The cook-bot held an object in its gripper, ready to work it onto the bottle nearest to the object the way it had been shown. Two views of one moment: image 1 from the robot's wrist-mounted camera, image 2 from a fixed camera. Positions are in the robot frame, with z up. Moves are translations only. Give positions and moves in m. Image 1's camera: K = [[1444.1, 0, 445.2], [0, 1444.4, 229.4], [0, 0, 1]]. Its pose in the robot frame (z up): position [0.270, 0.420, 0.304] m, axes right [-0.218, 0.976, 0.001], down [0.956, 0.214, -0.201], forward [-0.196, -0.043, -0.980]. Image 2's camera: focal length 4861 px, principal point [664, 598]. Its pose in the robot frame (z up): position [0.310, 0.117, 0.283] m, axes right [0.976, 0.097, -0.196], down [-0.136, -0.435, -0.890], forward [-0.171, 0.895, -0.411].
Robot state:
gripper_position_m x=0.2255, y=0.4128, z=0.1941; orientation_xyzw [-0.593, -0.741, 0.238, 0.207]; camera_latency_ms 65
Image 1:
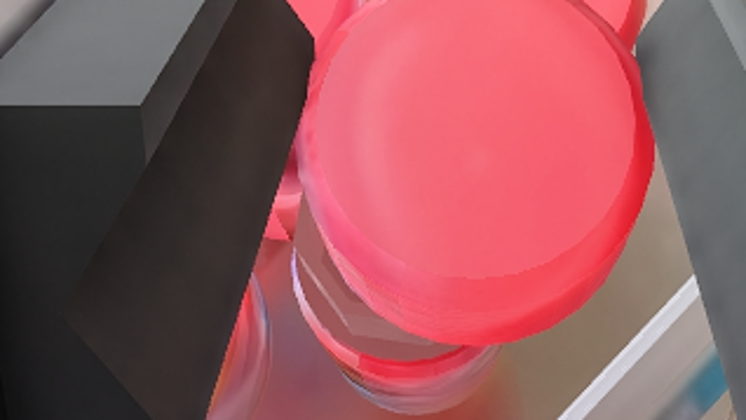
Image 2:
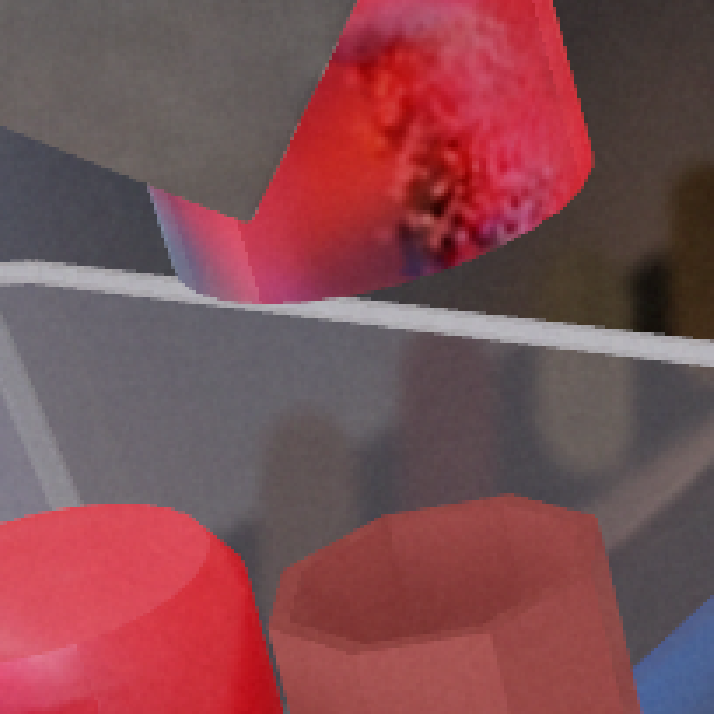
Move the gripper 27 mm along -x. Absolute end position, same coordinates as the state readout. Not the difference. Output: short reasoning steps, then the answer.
Now at x=0.2255, y=0.4128, z=0.1941
Move by x=-0.0270, y=0.0000, z=0.0000
x: 0.2255 - 0.0270 = 0.1985
y: 0.4128 + 0.0000 = 0.4128
z: 0.1941 + 0.0000 = 0.1941
Answer: x=0.1985, y=0.4128, z=0.1941
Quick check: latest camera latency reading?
65 ms
